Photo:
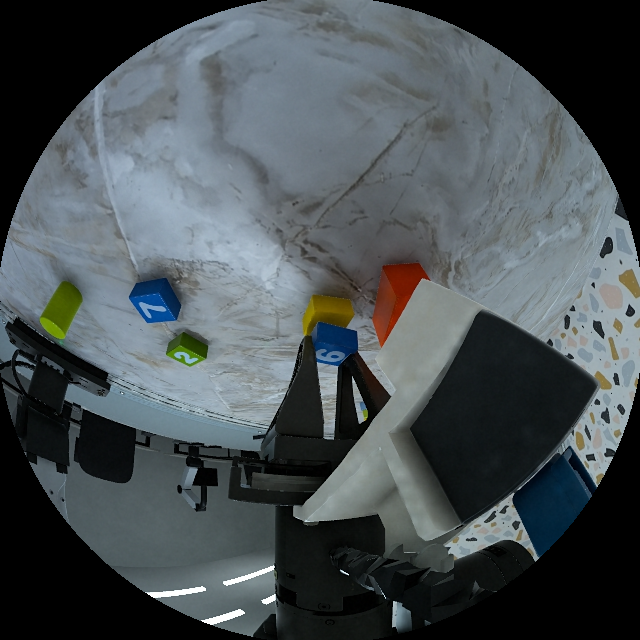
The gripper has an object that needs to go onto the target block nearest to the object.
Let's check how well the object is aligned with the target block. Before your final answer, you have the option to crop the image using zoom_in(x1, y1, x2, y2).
zoom_in(270, 280, 380, 390)
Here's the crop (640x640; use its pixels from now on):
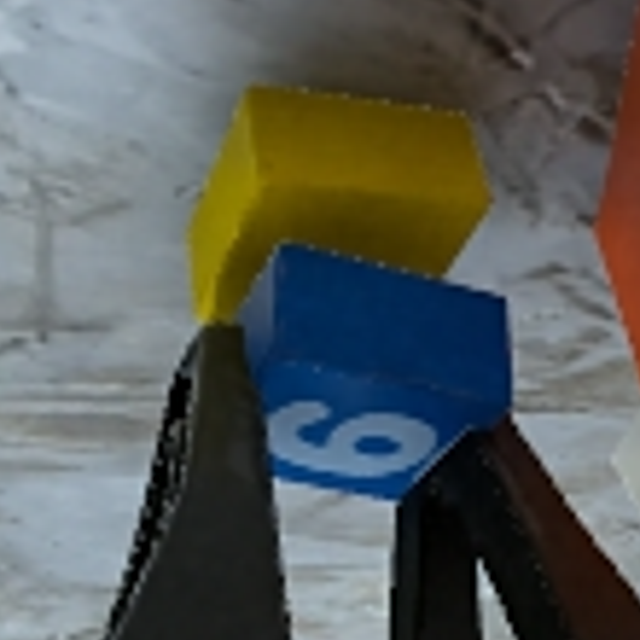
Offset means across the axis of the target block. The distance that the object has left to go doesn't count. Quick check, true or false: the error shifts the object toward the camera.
False
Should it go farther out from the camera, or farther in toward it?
Farther in toward the camera, 3.2 mm.
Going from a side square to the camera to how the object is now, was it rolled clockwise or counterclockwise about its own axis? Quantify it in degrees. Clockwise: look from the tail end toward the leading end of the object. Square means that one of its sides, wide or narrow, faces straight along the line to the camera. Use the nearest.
Clockwise, 22°
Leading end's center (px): (351, 327)
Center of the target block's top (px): (340, 268)
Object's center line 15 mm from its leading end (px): (349, 439)
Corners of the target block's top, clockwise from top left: (260, 178), (497, 205), (405, 341), (193, 325)
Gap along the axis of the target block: 6.4 mm
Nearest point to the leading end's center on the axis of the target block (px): (348, 312)
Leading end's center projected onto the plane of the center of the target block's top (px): (343, 283)
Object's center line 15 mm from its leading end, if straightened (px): (372, 438)
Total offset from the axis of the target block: 3.2 mm
